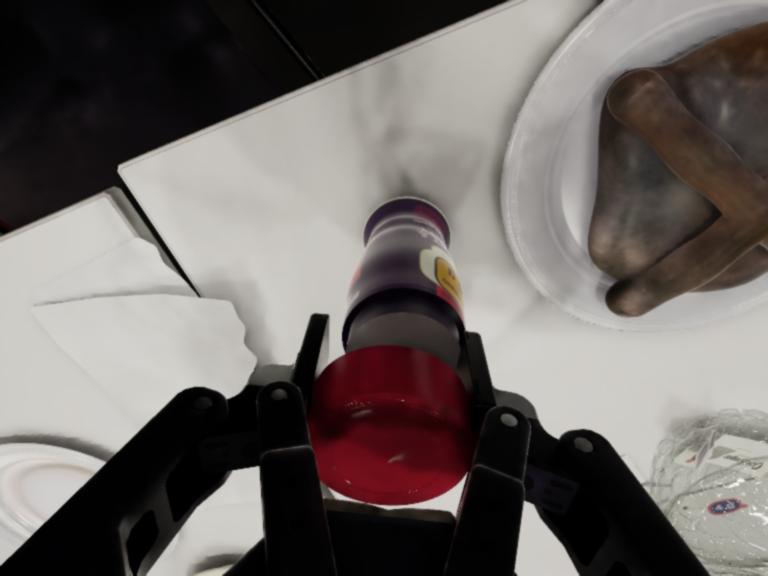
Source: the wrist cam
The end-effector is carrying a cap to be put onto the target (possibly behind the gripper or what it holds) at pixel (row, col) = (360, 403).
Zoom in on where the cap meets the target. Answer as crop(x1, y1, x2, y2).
crop(230, 260, 490, 520)
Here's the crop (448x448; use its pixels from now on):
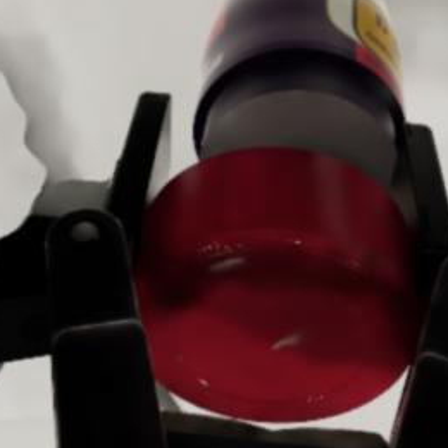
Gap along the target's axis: 19.1 mm
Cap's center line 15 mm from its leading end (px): [271, 313]
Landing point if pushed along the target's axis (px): [279, 182]
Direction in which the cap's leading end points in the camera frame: [0.05, -0.53, 0.84]
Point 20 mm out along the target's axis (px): [296, 243]
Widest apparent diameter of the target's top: 199 px
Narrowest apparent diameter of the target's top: 154 px
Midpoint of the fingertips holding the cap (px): [282, 133]
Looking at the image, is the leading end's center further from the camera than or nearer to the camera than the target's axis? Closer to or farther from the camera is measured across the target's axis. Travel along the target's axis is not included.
Further
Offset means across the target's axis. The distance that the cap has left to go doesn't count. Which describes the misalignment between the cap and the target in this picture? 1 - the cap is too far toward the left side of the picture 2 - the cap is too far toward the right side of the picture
1
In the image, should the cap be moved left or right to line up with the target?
Right
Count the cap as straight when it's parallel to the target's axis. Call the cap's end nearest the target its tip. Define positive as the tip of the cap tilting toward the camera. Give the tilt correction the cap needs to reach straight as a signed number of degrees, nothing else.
-2
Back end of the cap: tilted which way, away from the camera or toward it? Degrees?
Away from the camera, 2°
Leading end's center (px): [275, 248]
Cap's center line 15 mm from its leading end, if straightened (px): [271, 311]
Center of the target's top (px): [298, 173]
